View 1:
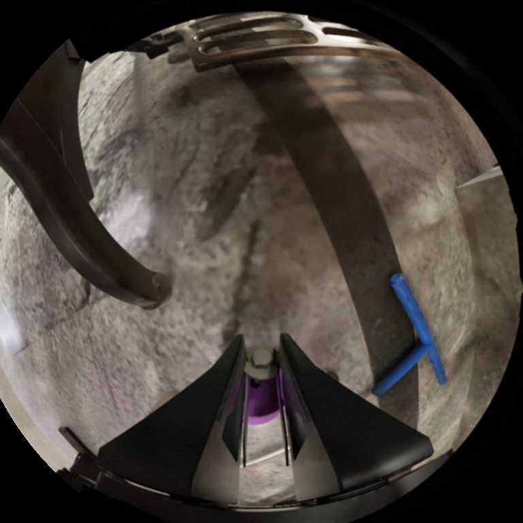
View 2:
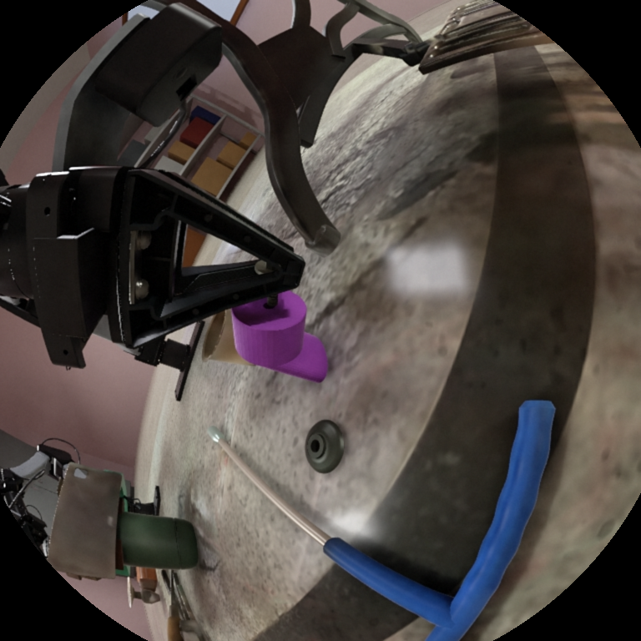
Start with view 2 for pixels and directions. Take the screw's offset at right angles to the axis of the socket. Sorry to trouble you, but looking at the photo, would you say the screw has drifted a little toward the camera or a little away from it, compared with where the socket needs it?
toward
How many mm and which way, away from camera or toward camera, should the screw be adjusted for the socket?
1.5 mm away from the camera.
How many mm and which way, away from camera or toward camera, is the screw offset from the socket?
1.5 mm toward the camera.
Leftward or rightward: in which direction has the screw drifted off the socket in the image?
Rightward
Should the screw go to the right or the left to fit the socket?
It should go to the left.
